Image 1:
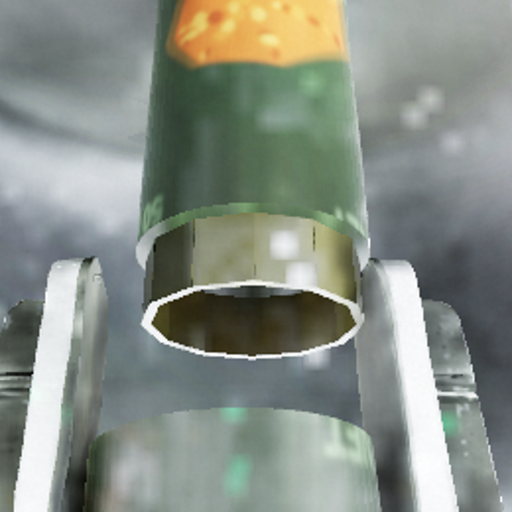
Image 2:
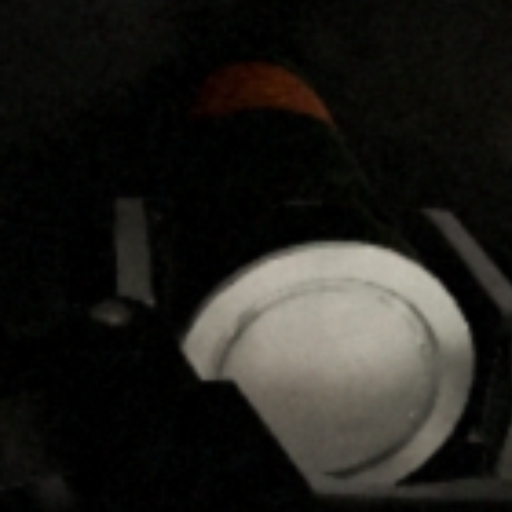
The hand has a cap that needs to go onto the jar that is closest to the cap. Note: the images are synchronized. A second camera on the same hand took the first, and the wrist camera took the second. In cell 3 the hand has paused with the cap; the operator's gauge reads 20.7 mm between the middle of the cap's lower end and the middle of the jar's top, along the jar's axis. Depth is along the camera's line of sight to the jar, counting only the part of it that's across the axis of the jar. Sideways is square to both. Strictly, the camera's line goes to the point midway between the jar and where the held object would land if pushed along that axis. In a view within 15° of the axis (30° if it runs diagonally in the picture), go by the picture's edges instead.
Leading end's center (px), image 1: (231, 453)
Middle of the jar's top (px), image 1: (253, 325)
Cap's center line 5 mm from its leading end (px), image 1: (231, 492)
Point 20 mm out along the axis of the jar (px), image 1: (253, 457)
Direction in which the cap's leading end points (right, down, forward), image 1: [-0.03, -0.79, 0.62]
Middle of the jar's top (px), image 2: (293, 299)
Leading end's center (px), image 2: (299, 332)
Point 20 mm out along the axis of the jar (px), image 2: (314, 366)
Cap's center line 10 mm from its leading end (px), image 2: (314, 366)
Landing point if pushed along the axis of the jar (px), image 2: (278, 265)
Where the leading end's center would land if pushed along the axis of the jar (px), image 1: (233, 311)
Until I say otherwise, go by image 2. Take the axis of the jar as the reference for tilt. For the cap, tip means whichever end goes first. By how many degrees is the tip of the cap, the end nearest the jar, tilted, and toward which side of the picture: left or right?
4° to the left
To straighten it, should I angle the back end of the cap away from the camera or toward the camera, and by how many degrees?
Away from the camera, 3 degrees
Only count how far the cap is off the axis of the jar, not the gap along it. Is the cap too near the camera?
Yes
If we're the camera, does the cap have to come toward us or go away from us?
away from us
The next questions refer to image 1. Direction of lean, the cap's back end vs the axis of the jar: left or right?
Right
